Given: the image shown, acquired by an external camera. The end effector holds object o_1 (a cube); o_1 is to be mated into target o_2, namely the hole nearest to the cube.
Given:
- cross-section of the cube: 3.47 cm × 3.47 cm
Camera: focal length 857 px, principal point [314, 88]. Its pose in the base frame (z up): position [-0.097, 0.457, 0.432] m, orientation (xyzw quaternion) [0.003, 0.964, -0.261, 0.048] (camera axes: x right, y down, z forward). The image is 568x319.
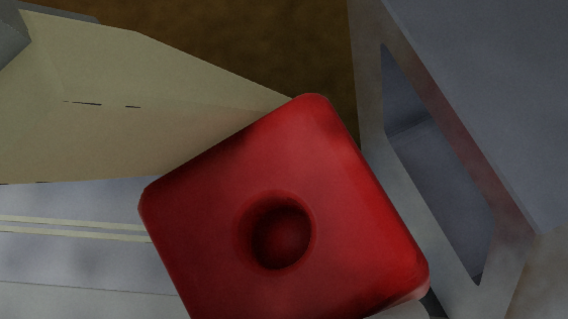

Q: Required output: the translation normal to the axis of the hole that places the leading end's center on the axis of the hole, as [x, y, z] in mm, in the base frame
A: [0.0, 0.0, -0.5]
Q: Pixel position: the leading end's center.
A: [381, 192]
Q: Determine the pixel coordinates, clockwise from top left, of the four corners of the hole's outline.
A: [379, 35], [497, 217], [478, 290], [384, 134]
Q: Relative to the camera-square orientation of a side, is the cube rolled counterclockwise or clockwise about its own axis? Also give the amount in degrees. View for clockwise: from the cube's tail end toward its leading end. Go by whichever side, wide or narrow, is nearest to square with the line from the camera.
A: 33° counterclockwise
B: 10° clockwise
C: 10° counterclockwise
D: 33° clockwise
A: C
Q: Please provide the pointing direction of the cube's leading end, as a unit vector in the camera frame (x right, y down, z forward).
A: [0.86, -0.51, 0.04]
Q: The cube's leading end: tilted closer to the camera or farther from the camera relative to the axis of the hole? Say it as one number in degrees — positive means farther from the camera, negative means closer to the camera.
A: -7
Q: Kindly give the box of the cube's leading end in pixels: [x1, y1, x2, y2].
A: [318, 81, 435, 288]
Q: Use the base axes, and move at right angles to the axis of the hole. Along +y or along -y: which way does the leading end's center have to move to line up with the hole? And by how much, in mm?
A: 0.0 mm
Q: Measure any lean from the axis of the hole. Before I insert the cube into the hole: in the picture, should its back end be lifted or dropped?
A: Lifted
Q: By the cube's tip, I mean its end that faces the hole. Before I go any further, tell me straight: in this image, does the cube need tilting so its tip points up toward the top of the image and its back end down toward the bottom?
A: No
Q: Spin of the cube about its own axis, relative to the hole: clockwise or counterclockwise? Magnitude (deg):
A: 10° clockwise
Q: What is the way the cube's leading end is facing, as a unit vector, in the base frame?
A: [-0.87, -0.47, 0.14]
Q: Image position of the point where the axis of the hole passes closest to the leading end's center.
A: [381, 193]
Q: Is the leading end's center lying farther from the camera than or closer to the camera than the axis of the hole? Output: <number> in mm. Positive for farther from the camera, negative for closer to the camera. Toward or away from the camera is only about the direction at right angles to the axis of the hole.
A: -0.4
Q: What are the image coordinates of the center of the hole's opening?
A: [431, 169]
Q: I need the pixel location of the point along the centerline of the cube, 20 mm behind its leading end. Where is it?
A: [278, 253]
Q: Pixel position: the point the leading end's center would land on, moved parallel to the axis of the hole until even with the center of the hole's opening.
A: [431, 167]
